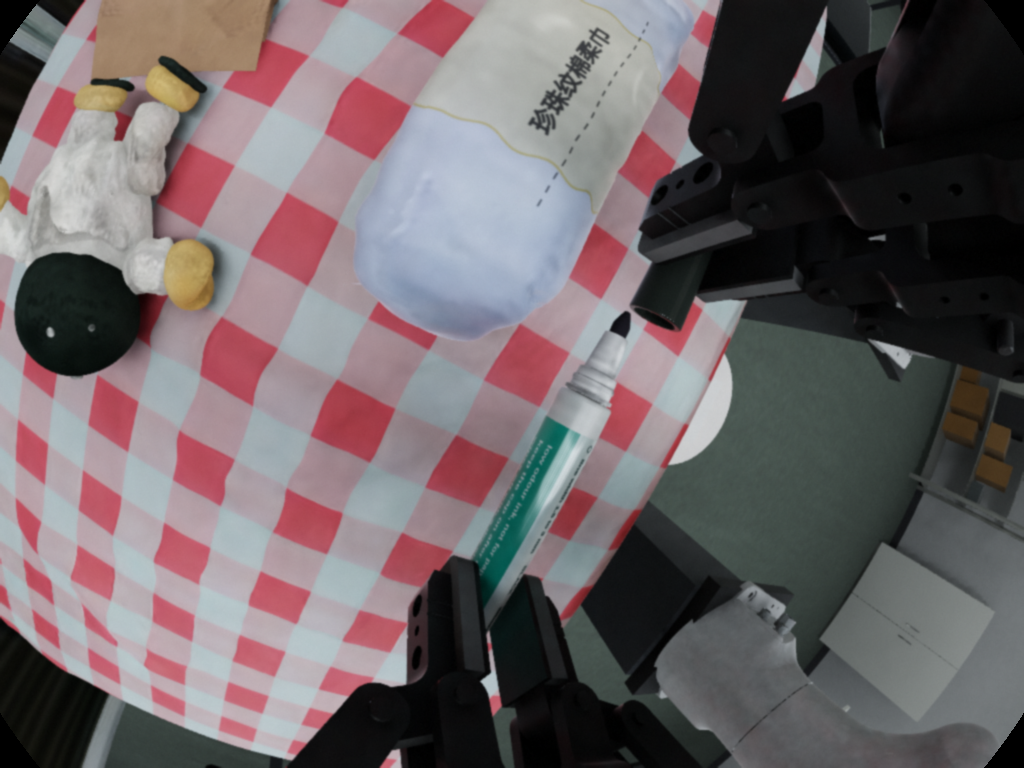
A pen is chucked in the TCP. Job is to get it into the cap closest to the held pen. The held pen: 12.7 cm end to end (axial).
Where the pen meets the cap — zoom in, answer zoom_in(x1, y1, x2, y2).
zoom_in(560, 240, 710, 390)
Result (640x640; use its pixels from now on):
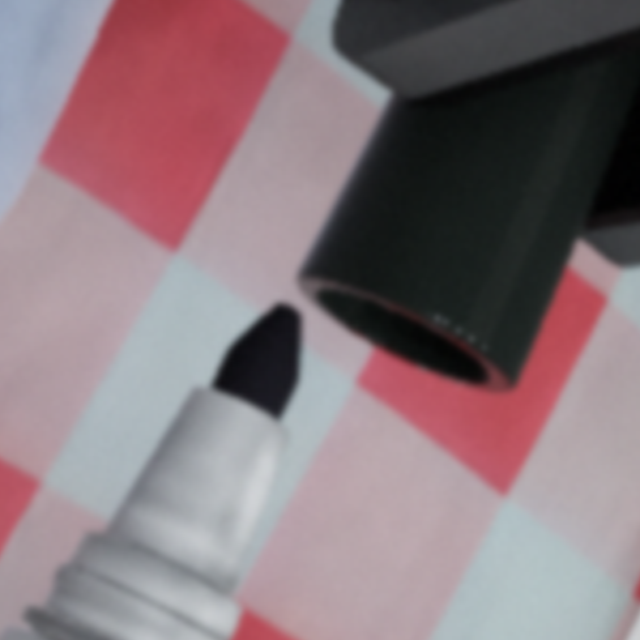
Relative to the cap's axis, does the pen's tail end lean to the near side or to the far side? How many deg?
3.4° to the near side
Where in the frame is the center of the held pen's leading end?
(290,308)
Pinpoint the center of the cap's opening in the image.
(403,336)
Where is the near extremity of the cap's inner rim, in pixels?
(414,320)
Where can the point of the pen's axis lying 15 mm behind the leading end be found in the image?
(192,513)
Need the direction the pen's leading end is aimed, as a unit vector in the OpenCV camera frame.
[0.45, -0.89, -0.04]
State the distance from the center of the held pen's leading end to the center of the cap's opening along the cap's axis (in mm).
2.1
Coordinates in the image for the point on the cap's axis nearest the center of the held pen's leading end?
(389,364)
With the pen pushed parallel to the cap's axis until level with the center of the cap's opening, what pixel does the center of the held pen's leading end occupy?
(304,279)
